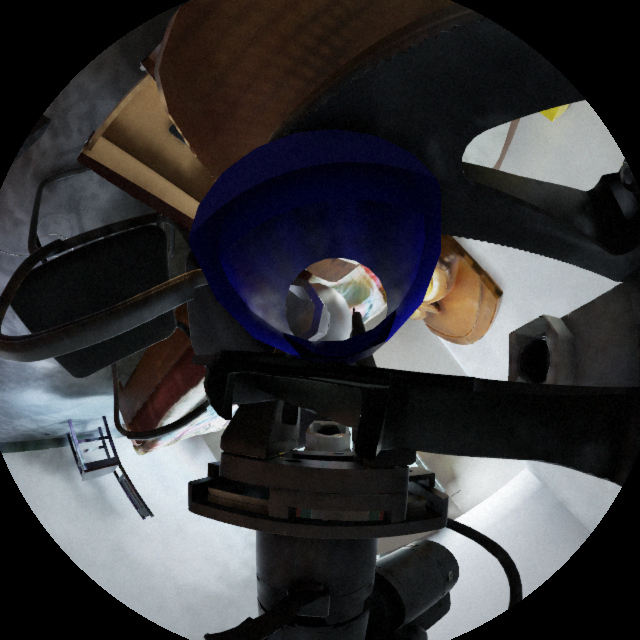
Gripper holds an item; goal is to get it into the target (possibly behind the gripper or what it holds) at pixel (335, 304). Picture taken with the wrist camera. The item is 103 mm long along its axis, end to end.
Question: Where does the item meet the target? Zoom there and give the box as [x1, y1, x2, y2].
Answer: [60, 100, 430, 470]
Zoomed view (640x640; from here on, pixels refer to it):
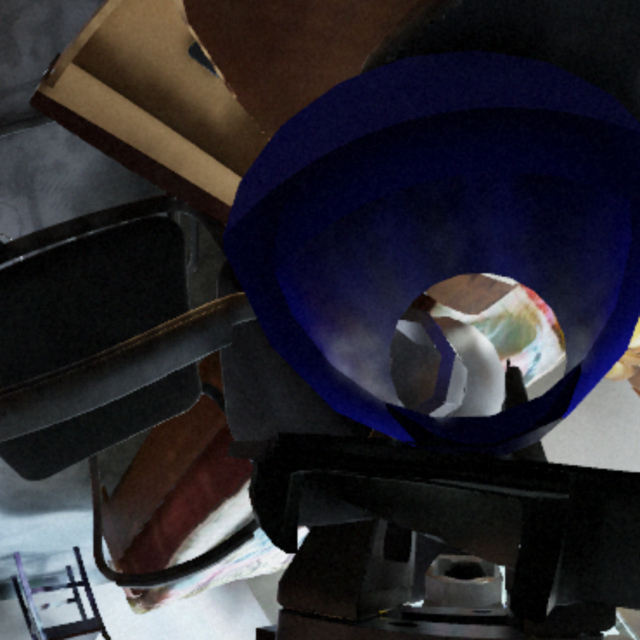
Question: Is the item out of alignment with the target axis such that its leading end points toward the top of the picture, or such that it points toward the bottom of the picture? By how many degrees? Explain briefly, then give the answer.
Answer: Leading end at (391, 366)
50 mm back along its center line: (448, 388)
If it were straight, that would be at (448, 422)
The difference has a component of 33.3 px toward the top of the picture
At about 4.41 px/mm, that's 33.3 / 4.41 = 7.6 mm
Its back end leans asin(7.6 / 50) = 9° that way, so its leading end points toward the bottom of the picture
=> down, 9 deg
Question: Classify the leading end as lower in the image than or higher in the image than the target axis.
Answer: higher
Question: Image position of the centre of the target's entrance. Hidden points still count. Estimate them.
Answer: (476, 353)
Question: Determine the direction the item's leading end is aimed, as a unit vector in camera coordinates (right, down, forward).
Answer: [-0.12, -0.07, -0.99]
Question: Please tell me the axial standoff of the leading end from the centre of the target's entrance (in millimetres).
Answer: 7.2 mm
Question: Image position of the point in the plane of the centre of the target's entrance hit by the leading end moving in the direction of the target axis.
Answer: (370, 346)
